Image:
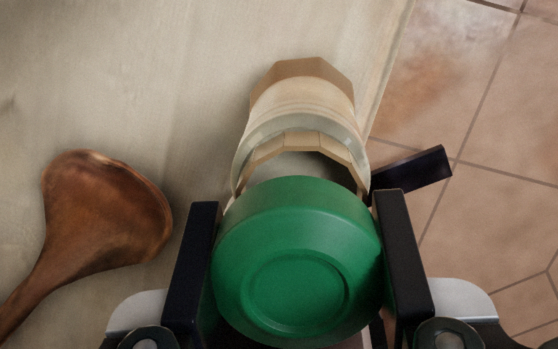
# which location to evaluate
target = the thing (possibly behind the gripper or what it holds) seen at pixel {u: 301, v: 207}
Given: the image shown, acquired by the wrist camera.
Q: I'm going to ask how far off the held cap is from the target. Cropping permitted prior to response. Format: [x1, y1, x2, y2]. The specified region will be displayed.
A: [140, 99, 390, 349]
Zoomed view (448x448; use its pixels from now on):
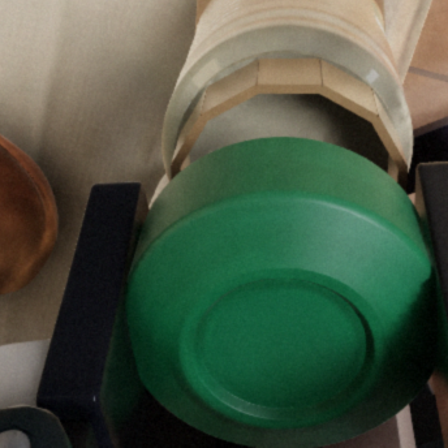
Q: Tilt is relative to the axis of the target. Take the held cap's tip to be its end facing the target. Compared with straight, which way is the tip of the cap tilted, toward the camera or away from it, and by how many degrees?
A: Toward the camera, 4°
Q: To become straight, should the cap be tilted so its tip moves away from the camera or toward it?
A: It should be tilted so its tip moves away from the camera.
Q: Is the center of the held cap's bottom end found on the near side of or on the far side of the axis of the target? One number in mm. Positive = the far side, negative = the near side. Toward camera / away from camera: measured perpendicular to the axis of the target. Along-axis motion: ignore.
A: 6.8
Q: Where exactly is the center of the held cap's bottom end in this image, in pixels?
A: (282, 263)
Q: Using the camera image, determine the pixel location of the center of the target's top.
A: (288, 194)
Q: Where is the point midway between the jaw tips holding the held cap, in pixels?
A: (282, 215)
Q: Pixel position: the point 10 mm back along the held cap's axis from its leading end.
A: (282, 308)
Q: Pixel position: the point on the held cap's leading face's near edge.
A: (283, 135)
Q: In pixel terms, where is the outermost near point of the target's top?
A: (289, 81)
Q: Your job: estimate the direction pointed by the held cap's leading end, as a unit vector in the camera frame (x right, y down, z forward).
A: [0.03, -0.46, 0.89]
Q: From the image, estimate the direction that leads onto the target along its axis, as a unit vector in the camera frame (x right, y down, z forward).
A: [0.04, -0.40, 0.92]
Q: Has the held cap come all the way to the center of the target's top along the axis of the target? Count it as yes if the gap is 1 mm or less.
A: No
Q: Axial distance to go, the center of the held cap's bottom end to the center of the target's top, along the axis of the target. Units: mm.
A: 8.0 mm
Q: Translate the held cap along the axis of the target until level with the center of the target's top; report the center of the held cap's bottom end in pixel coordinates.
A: (282, 234)
